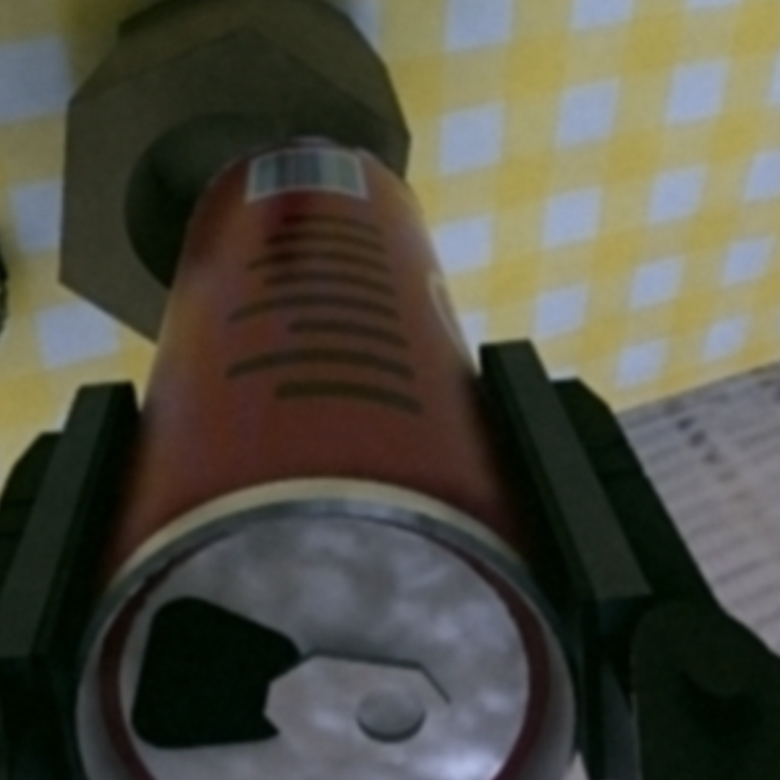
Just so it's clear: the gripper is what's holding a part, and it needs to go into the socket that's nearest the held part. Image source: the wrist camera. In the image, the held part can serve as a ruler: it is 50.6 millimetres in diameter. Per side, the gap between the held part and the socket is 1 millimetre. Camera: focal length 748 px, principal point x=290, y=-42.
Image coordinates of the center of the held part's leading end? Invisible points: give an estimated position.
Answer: x=307, y=246

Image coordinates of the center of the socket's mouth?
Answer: x=230, y=213

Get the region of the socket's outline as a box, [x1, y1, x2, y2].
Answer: [124, 112, 337, 308]

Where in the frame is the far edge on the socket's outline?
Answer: x=223, y=308

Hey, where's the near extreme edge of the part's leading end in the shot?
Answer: x=317, y=133

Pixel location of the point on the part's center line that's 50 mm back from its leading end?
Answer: x=314, y=435

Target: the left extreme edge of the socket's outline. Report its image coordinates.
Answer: x=123, y=204

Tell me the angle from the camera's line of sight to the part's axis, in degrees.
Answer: 31°

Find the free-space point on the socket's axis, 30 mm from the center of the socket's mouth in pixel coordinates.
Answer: x=217, y=288

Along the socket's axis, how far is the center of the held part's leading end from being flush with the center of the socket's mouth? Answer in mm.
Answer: 25.8 mm

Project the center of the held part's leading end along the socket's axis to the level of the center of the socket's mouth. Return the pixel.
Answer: x=306, y=186

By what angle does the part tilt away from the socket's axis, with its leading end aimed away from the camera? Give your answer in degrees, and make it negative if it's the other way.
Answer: 1

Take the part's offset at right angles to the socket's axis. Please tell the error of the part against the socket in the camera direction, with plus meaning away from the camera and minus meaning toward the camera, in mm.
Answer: -8.6 mm

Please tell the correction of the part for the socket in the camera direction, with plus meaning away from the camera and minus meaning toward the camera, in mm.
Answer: +8.6 mm

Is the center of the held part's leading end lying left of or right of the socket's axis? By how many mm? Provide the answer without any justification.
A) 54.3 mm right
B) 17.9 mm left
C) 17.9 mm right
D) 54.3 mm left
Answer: C

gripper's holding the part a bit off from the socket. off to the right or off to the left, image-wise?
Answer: to the right
